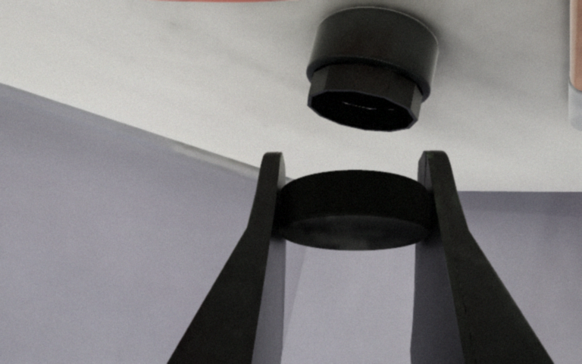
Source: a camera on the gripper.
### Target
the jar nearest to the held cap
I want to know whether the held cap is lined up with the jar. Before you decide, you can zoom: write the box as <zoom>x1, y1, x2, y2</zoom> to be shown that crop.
<zoom>240, 0, 540, 300</zoom>
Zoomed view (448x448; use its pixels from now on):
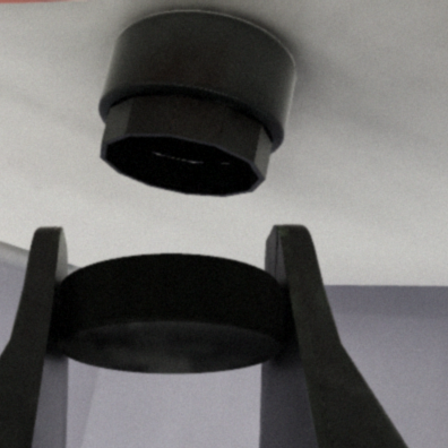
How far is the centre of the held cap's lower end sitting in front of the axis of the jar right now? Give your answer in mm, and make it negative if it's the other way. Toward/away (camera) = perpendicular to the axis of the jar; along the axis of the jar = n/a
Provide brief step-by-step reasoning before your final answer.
Leading end at (166, 293), jar at (179, 168)
Gap along the axis ≈ 33.5 mm
Pushed straight on, it lands at (197, 149)
Its miss has a component of 21.2 px toward the viewer
Scale that way ≈ 1.48 px/mm
Offset = 21.2 / 1.48 = 14.3 mm
Answer: 14.3
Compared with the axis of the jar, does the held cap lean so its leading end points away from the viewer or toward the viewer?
away
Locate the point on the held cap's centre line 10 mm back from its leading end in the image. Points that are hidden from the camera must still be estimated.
(167, 337)
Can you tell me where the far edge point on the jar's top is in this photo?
(174, 192)
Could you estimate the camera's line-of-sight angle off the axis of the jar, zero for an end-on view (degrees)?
71°
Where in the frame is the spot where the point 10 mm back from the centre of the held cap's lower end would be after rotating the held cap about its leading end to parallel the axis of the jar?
(157, 337)
